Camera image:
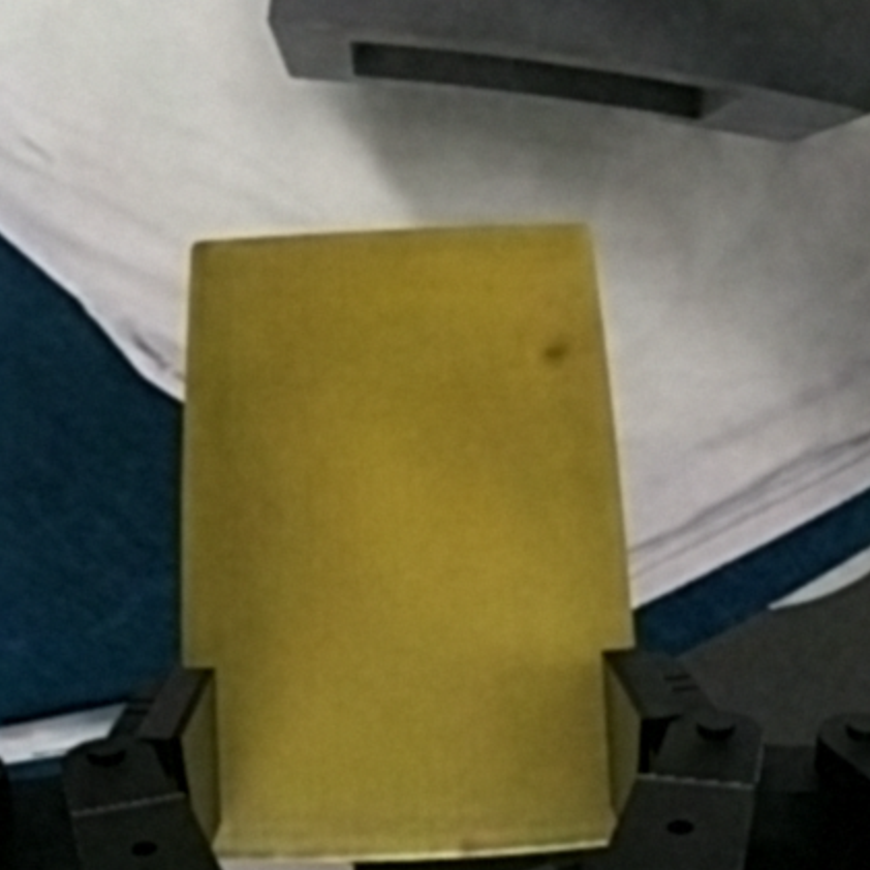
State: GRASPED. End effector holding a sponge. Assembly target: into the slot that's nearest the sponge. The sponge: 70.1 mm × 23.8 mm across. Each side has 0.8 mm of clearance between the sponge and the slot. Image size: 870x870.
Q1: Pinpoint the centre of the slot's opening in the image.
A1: (542, 80)
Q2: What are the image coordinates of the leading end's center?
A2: (391, 256)
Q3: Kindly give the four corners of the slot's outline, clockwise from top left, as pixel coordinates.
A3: (349, 40), (745, 94), (699, 120), (353, 76)
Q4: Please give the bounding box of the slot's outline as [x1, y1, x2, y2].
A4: [349, 40, 745, 120]
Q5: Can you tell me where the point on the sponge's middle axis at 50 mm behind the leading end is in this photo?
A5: (403, 528)
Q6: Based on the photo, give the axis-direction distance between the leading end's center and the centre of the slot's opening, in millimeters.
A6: 36.6 mm
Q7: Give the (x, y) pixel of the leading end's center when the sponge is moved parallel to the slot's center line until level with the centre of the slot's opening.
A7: (410, 65)
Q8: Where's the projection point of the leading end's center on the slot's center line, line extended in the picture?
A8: (525, 270)
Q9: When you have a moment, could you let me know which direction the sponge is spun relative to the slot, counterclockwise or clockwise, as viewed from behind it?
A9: Counterclockwise
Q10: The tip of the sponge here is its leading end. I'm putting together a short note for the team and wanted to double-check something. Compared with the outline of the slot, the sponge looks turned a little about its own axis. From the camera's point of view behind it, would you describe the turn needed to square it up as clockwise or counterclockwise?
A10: Clockwise
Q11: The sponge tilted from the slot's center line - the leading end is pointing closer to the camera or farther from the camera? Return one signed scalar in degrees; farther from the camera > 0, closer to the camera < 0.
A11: 22.6
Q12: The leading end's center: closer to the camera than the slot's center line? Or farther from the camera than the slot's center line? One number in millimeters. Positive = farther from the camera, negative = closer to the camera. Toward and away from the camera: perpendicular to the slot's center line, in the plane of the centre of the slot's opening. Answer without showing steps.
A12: -1.8
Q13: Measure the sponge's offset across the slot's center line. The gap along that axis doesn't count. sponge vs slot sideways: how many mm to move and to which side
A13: 24.9 mm, right
